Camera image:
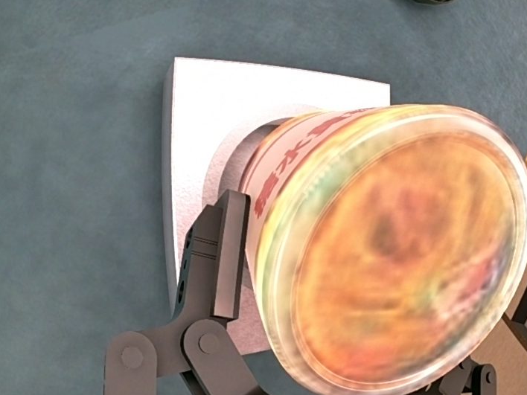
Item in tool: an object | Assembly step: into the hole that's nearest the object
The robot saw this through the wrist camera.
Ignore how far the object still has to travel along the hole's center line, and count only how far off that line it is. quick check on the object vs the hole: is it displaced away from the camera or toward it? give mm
toward the camera, 7.3 mm
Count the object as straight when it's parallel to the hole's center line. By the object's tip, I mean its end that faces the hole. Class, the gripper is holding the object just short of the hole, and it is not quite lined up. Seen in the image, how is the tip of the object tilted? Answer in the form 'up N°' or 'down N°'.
up 14°
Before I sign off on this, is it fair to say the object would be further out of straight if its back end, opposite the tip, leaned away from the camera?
No
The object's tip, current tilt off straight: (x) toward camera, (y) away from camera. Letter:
y
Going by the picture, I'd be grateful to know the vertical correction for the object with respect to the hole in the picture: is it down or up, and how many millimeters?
Down, 1.3 mm
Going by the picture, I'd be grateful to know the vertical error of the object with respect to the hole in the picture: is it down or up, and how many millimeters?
Up, 1.3 mm
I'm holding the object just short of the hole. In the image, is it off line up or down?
up
